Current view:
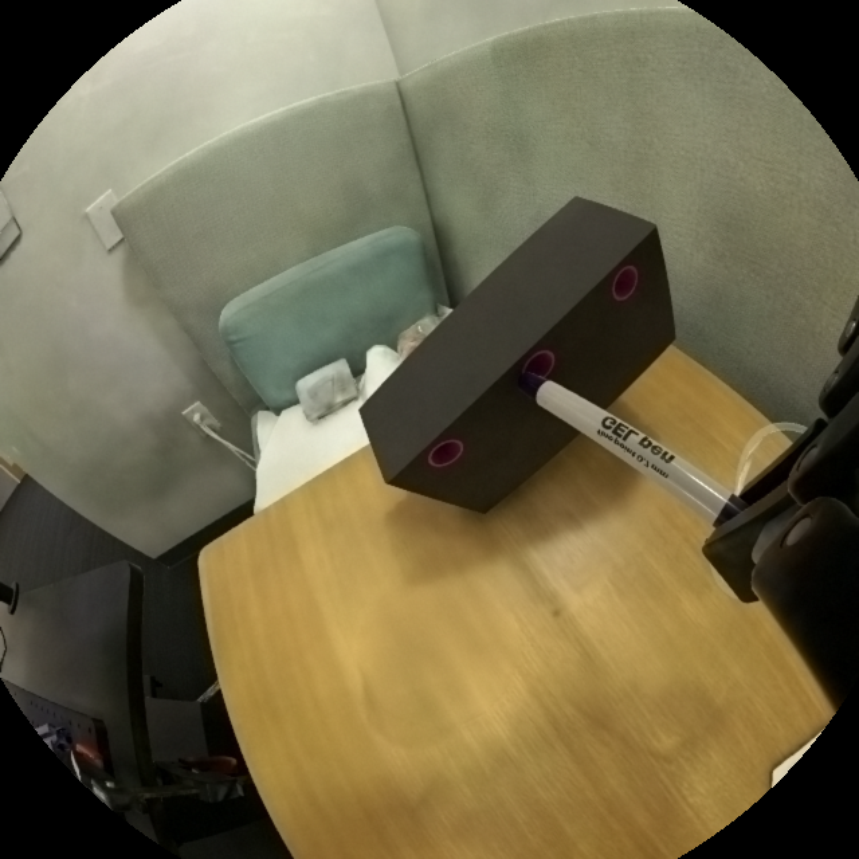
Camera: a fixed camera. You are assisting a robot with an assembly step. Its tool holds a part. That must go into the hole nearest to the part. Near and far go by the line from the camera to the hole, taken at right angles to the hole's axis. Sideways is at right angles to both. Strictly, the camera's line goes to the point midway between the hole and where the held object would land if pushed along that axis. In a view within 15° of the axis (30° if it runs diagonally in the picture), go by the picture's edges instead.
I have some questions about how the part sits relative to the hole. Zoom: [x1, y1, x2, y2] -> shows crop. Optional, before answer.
[450, 340, 600, 490]
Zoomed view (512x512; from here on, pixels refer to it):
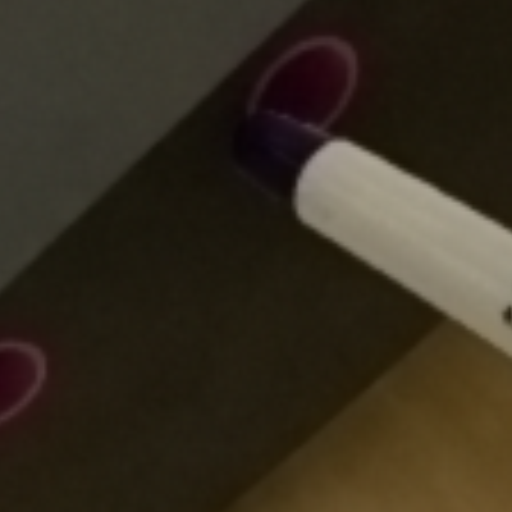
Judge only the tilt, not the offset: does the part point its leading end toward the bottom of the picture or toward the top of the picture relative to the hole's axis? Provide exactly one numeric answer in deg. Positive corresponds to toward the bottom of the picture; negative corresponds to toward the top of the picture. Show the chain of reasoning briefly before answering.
Leading end at [246, 135]
30 mm back along its center line: [429, 244]
If it were straight, that would be at [395, 301]
The difference has a component of 63.7 px toward the top of the picture
At about 9.43 px/mm, that's 63.7 / 9.43 = 6.8 mm
Its back end leans asin(6.8 / 30) = 13° that way, so its leading end points toward the bottom of the picture
=> 13
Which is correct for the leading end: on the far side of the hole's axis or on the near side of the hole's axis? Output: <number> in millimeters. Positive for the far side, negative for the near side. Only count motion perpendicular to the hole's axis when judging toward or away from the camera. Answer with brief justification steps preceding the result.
Leading end at [246, 135], hole at [303, 95]
Gap along the axis ≈ 1.8 mm
Pushed straight in, it lands at [237, 127]
Its miss has a component of 23.7 px to the near side
Scale that way ≈ 5.02 px/mm
Offset = 23.7 / 5.02 = 4.7 mm
=> -4.7
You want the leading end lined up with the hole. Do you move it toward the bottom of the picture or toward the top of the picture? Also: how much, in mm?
Up, 8.6 mm
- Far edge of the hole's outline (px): [326, 120]
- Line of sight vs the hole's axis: 53°
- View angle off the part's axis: 48°
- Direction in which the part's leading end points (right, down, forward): [-0.45, -0.47, 0.76]
